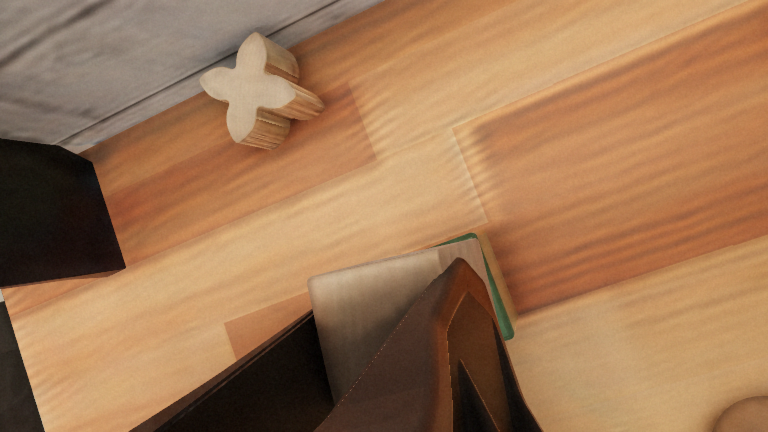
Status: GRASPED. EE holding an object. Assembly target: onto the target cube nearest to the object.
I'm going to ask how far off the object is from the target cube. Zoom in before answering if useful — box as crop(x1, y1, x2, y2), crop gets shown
crop(330, 190, 570, 430)
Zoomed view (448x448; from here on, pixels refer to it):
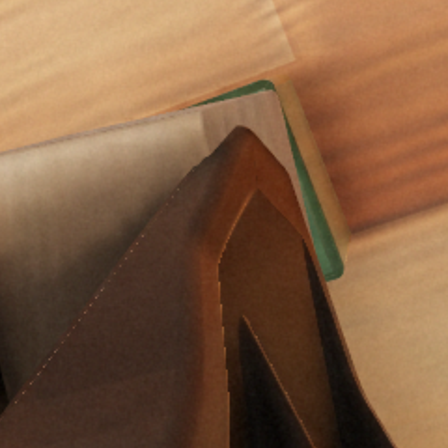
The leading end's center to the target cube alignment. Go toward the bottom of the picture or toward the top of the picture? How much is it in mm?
0 mm
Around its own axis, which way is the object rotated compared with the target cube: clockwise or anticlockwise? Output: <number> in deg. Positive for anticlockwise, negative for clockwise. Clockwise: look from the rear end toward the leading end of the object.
-8
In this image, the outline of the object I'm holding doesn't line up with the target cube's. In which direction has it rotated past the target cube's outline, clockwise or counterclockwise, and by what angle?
Clockwise, 8°.
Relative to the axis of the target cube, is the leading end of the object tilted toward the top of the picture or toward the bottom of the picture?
up
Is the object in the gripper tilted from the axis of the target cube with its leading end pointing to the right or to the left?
right
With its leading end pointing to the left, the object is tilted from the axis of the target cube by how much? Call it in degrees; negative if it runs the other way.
-9
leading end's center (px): (195, 222)
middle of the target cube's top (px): (212, 209)
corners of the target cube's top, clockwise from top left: (85, 144), (269, 75), (348, 278), (158, 339)
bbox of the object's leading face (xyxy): [70, 88, 333, 347]
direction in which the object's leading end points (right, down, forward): [0.42, -0.04, 0.91]
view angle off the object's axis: 23°
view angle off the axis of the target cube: 13°
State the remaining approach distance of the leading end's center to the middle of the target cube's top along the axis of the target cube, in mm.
Can't tell exactly when looking along the axis: probably 11 to 27 mm. A look from the side would help.
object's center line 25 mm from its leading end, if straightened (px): (154, 263)
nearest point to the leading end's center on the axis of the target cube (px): (196, 225)
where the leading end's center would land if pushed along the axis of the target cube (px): (211, 206)
